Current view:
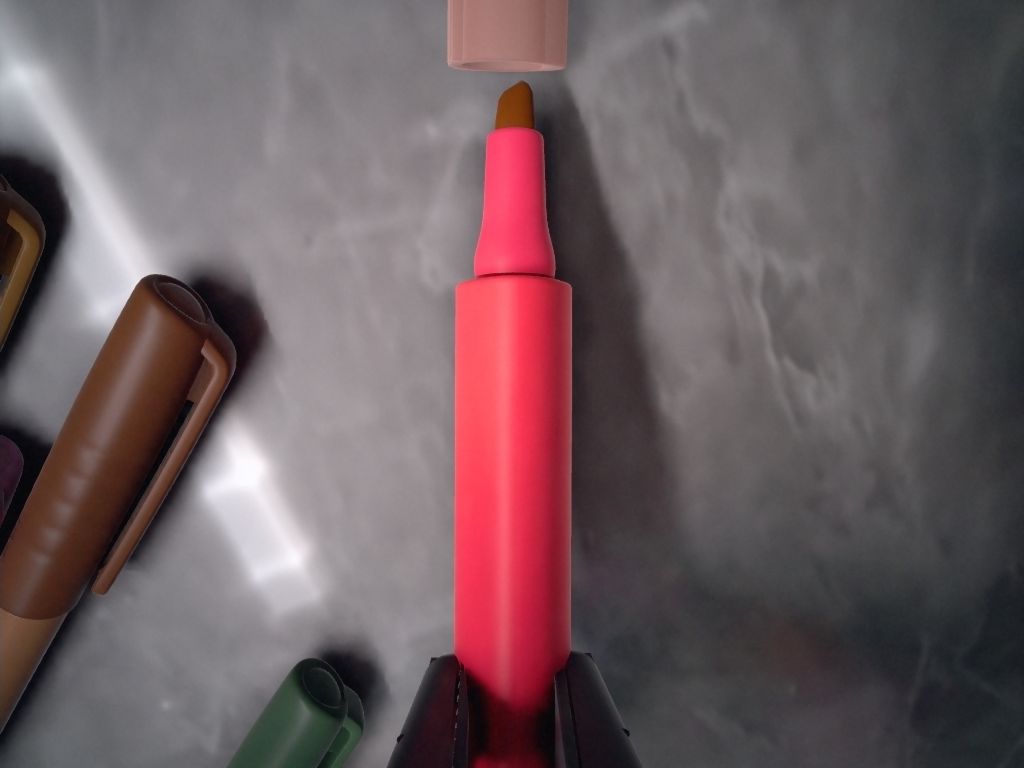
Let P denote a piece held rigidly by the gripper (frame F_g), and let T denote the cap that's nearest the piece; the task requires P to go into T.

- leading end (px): [518, 80]
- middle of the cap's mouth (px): [503, 66]
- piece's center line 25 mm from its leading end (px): [517, 273]
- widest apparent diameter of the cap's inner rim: 82 px
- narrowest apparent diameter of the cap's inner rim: 8 px
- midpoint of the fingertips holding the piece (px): [511, 692]
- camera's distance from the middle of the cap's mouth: 10.4 cm
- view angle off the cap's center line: 85°
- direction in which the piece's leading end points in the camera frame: [0.00, -1.00, -0.01]
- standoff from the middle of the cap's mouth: 0.17 cm
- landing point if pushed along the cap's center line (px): [519, 66]

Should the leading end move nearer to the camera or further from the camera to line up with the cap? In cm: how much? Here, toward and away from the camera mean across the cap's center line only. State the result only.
0.05 cm further

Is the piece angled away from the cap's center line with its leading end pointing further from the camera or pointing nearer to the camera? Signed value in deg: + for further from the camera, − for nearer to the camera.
18

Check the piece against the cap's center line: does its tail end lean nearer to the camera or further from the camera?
nearer

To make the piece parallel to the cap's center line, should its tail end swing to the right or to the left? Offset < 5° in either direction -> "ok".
ok
